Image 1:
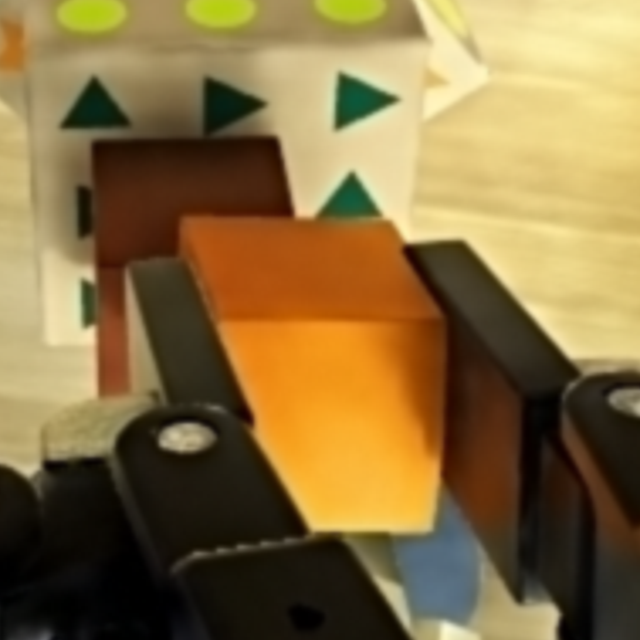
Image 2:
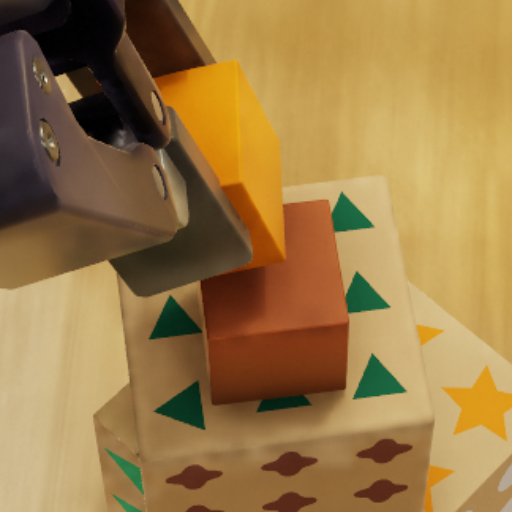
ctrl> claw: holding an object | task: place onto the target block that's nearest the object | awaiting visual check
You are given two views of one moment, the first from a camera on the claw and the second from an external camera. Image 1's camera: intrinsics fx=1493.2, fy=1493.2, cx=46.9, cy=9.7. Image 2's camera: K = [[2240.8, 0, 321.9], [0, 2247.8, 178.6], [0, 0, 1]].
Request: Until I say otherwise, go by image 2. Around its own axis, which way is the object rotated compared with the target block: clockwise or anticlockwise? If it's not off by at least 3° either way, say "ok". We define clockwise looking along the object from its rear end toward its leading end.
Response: Clockwise

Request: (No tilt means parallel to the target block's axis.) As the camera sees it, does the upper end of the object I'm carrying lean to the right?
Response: No

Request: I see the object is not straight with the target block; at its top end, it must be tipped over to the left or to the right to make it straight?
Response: It must be tipped to the right.

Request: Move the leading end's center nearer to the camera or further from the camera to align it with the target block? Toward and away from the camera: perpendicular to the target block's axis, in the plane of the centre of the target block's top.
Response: Nearer

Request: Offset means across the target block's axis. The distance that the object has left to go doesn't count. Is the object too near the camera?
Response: No

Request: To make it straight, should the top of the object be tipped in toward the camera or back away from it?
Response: It should be tipped 3 degrees in toward the camera.

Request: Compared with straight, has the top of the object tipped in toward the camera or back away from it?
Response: It has tipped 3 degrees back away from the camera.

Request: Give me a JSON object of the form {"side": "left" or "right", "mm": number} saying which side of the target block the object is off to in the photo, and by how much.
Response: {"side": "left", "mm": 9}

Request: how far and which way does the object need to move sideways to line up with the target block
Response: 9 mm right
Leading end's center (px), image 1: [277, 313]
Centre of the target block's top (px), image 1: [198, 337]
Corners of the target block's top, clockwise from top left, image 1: [94, 265], [307, 260], [295, 404], [97, 408]
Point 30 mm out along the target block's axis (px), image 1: [221, 536]
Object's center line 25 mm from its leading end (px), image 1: [327, 426]
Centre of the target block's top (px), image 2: [269, 267]
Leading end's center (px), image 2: [213, 215]
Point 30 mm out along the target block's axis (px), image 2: [268, 175]
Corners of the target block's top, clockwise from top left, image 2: [190, 212], [329, 196], [350, 323], [207, 340]
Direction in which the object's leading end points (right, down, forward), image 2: [0.27, 0.54, 0.80]
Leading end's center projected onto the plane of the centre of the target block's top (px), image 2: [214, 229]
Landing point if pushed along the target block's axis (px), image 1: [272, 285]

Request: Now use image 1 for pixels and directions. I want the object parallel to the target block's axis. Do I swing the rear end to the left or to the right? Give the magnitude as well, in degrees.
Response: Left, 6°

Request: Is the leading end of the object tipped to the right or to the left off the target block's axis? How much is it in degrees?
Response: Left, 6°
